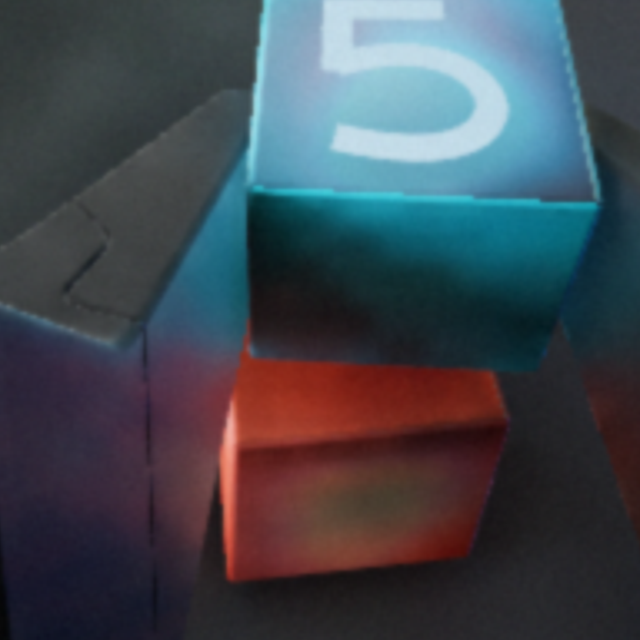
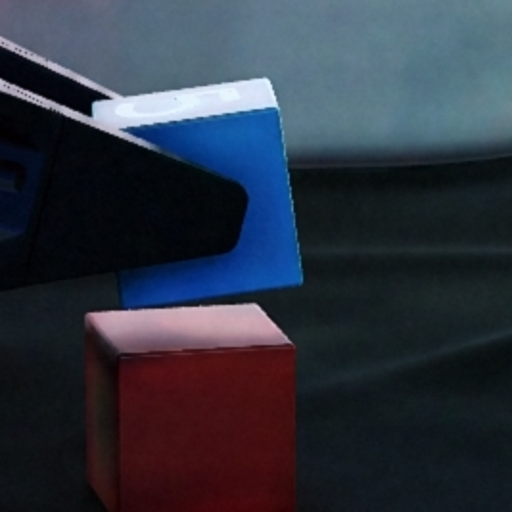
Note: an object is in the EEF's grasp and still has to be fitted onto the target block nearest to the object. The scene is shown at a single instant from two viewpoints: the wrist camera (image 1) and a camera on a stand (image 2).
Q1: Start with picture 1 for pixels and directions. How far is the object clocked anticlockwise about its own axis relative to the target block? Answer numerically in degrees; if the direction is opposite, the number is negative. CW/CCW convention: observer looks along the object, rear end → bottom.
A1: -9

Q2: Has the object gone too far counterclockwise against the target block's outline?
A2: No

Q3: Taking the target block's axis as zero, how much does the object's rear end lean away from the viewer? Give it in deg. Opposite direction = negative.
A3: -8

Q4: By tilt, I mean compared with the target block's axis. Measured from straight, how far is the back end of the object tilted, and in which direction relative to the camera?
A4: 8°, toward the camera

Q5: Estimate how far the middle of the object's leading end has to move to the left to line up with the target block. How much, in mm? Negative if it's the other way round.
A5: 3.1

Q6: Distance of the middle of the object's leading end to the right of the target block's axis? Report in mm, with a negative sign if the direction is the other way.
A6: 3.1

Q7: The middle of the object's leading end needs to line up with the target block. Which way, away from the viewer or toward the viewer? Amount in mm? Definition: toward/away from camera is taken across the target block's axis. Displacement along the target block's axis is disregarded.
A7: 3.7 mm toward

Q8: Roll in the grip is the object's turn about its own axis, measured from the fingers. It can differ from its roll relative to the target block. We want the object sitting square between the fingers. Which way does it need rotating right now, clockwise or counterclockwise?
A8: It needs rotating counterclockwise, by 2°.
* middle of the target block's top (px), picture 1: [351, 314]
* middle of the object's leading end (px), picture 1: [390, 243]
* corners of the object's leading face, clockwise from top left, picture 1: [267, 134], [507, 146], [539, 376], [248, 361]
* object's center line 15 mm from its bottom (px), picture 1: [402, 163]
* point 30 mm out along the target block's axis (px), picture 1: [379, 125]
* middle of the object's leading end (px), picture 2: [208, 280]
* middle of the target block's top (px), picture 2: [188, 327]
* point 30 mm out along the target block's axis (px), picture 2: [188, 151]
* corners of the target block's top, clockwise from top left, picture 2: [82, 310], [257, 301], [297, 345], [116, 354]
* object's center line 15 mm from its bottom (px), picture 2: [196, 191]
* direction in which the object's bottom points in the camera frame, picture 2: [0.12, 0.96, 0.25]
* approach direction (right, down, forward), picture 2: [-0.02, 0.97, 0.26]
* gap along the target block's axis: 9.0 mm
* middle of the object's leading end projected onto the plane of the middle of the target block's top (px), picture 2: [208, 332]
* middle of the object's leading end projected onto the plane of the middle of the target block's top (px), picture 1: [381, 294]
